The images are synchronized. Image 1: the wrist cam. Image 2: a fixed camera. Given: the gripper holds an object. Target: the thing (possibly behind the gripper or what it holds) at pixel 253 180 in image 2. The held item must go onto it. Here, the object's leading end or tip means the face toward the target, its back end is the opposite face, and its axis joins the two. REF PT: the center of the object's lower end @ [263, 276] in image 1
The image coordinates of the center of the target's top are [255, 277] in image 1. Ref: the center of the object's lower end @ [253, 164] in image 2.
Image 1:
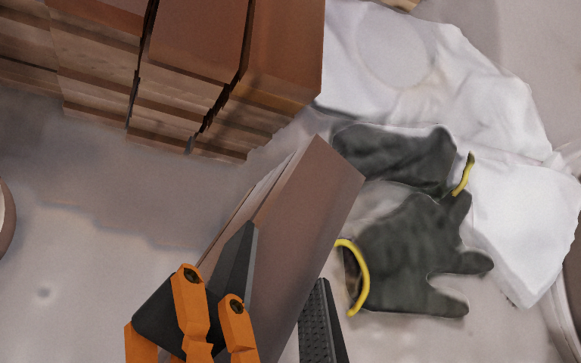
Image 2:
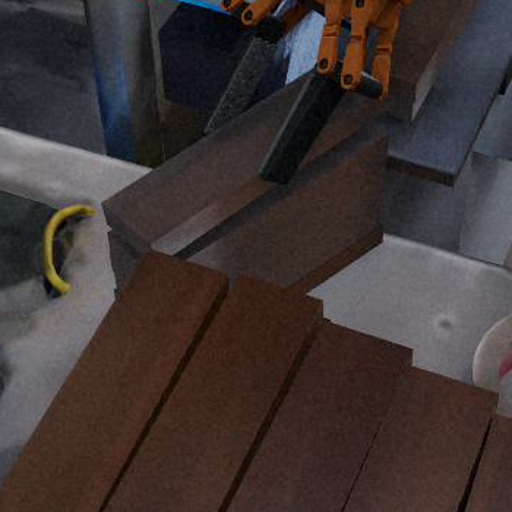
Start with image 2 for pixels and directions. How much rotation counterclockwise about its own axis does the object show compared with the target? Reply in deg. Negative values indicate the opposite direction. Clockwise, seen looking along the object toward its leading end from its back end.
1

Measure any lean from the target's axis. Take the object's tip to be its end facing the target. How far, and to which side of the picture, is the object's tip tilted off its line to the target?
5° to the right

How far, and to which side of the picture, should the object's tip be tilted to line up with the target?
5° to the left

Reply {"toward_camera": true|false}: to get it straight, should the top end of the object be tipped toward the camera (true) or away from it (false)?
{"toward_camera": true}

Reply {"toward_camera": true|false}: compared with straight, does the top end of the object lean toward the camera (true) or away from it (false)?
{"toward_camera": false}

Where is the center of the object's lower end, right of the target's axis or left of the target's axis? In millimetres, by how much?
0.0 mm
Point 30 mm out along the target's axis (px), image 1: [273, 275]
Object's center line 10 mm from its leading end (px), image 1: [271, 275]
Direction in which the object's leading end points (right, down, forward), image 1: [-0.49, 0.23, 0.84]
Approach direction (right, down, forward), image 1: [-0.41, 0.25, 0.88]
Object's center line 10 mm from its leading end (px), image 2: [251, 151]
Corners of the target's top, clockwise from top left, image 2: [106, 232], [339, 95], [390, 133], [154, 279]
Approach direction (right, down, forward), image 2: [-0.03, 0.70, 0.72]
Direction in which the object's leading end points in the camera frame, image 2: [0.06, 0.71, 0.70]
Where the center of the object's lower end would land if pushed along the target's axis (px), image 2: [254, 181]
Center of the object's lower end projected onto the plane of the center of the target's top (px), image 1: [254, 276]
